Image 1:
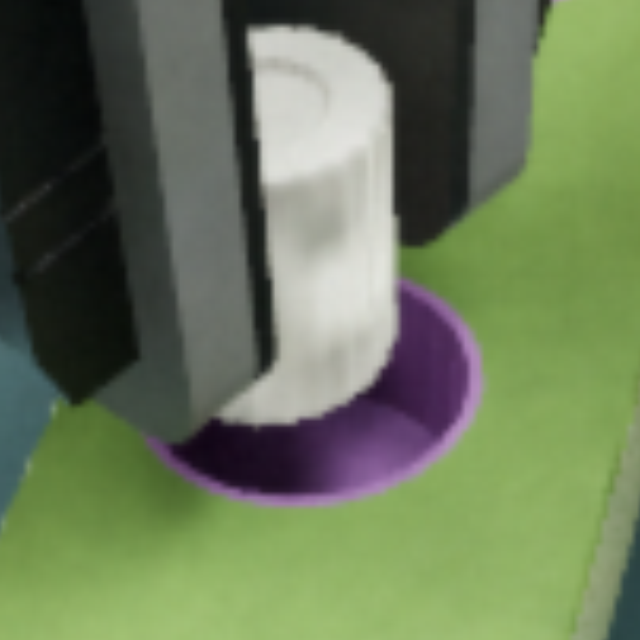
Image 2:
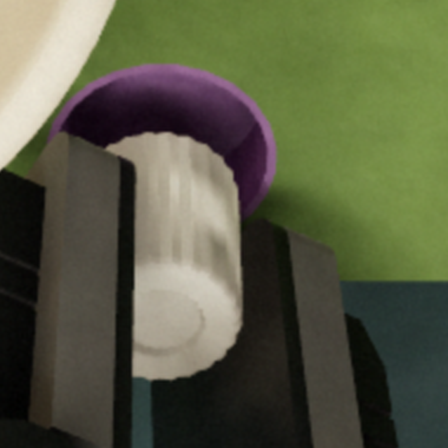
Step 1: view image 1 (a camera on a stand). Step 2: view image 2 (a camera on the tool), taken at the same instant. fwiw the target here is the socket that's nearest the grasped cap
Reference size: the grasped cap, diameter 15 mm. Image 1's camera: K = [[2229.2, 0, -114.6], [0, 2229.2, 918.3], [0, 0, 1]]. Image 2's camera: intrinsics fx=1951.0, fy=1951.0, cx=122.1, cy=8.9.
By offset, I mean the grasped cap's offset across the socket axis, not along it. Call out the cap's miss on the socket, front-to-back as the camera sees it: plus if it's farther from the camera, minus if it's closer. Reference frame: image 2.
+2 mm
